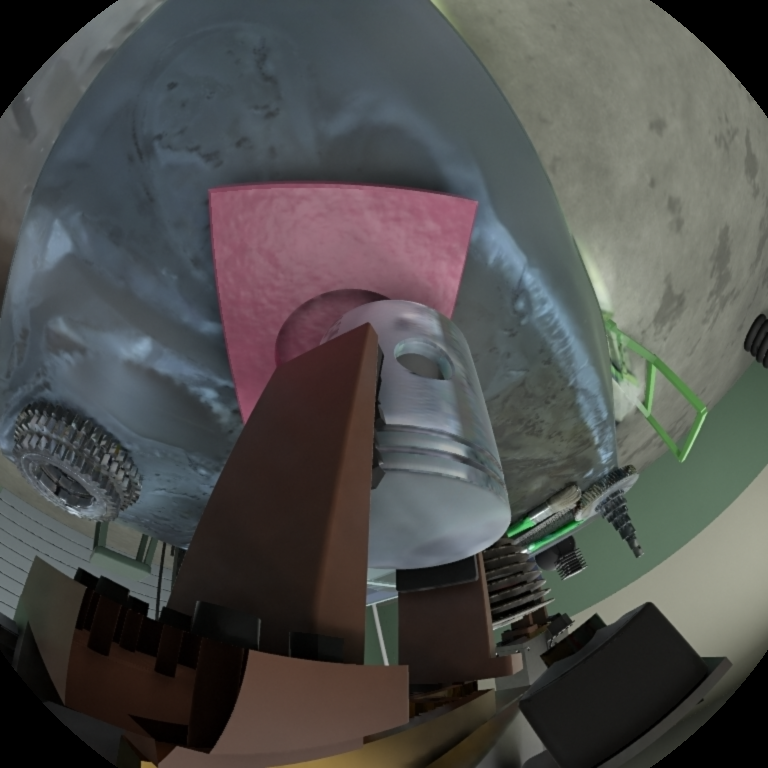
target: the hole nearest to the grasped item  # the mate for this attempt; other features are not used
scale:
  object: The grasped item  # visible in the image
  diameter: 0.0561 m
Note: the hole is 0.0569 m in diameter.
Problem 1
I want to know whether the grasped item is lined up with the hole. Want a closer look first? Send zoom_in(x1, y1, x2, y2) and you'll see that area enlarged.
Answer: zoom_in(90, 140, 560, 610)
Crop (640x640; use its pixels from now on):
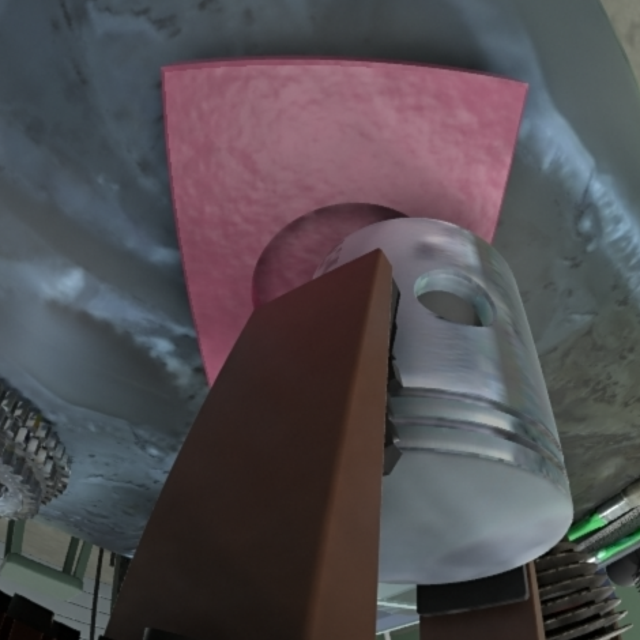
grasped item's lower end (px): (413, 314)
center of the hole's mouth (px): (350, 294)
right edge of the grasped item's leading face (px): (519, 301)
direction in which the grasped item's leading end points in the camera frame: [0.04, -0.65, 0.76]
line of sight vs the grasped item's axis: 38°
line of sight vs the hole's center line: 36°
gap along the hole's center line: 14 mm
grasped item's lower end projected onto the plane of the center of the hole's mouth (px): (403, 285)
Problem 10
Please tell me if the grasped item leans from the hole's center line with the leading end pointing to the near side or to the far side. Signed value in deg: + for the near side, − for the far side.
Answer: -3
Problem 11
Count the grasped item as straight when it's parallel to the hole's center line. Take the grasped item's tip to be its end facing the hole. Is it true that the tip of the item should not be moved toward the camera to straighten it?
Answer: No
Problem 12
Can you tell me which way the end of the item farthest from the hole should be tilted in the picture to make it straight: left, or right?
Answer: Right
